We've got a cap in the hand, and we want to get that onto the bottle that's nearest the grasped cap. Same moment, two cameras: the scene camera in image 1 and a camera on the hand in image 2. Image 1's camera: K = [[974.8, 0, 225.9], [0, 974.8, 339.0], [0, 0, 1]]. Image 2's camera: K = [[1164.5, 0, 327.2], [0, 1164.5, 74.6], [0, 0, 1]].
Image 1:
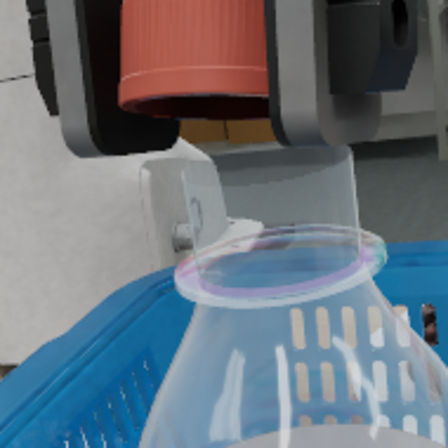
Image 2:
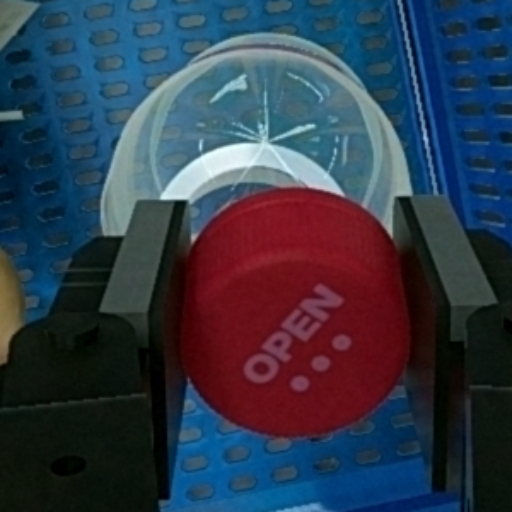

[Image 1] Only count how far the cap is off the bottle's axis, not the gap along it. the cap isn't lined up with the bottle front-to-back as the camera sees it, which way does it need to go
forward, toward the camera
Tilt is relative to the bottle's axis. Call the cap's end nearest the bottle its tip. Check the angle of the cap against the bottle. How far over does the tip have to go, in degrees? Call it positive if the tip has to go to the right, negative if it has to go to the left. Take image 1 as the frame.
+9°
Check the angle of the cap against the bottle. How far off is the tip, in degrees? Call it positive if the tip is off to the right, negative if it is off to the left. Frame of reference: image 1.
-9°
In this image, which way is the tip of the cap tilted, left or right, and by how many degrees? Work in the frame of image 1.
Left, 9 degrees
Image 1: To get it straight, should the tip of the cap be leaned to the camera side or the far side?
Lean it 18° to the far side.
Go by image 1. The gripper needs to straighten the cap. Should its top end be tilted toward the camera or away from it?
toward
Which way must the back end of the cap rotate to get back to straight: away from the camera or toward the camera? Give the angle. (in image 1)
Toward the camera, 18°
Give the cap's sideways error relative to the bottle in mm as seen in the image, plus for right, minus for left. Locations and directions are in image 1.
-5.3 mm
